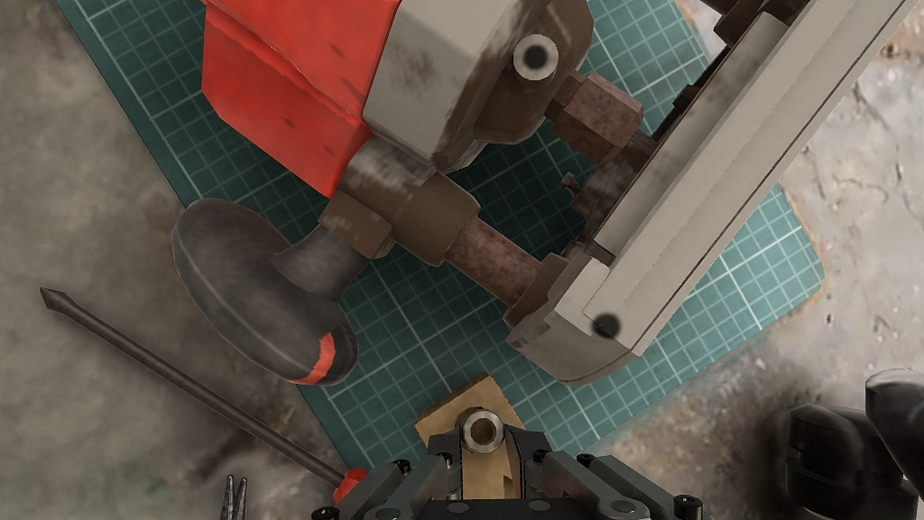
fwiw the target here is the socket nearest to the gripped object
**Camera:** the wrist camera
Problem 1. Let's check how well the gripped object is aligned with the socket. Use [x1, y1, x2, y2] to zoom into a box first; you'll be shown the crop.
[400, 390, 510, 500]
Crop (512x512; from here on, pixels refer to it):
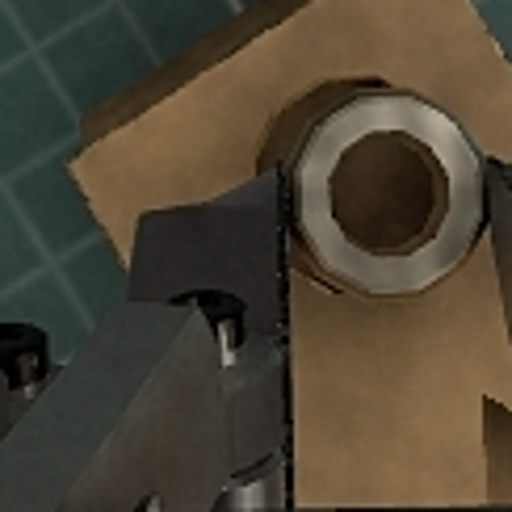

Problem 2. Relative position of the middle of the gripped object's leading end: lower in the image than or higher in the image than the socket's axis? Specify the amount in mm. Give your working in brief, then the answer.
Leading end at (382, 193), socket at (352, 183)
Gap along the axis ≈ 3.6 mm
Pushed straight in, it lands at (384, 193)
Its miss has a component of 10.3 px down in the image
Scale that way ≈ 11.07 px/mm
Offset = 10.3 / 11.07 = 0.9 mm
=> Lower, 0.9 mm

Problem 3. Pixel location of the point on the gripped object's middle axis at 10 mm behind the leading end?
(387, 193)

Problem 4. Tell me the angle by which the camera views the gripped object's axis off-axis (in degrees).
3°

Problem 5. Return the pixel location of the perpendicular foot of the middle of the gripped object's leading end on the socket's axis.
(350, 182)

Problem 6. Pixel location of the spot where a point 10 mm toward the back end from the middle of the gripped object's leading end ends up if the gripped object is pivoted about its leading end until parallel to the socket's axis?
(378, 192)

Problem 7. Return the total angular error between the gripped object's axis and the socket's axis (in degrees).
5°
